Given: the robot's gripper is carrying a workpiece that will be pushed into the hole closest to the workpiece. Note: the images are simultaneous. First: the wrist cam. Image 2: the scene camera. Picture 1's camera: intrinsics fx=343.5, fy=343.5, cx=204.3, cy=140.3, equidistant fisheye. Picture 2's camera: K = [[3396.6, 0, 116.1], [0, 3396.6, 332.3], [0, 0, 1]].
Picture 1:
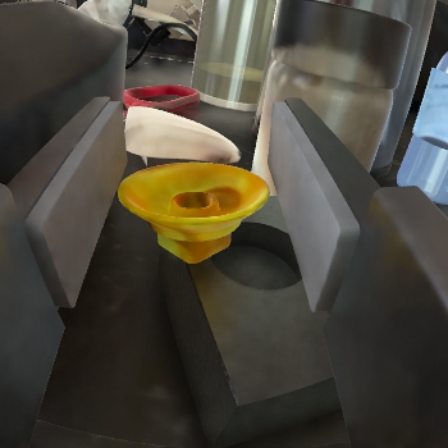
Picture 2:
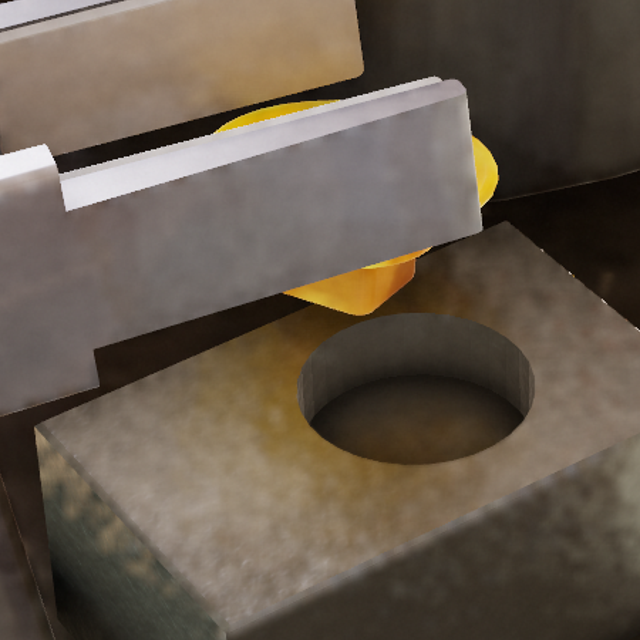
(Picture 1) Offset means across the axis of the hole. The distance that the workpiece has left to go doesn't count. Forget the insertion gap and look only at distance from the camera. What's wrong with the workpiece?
Too close to the camera.
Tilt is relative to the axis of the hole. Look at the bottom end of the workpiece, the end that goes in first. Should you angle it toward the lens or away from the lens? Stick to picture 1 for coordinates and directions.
away
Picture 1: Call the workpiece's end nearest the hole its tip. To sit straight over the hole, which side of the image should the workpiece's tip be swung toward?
Left
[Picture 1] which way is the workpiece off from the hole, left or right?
left
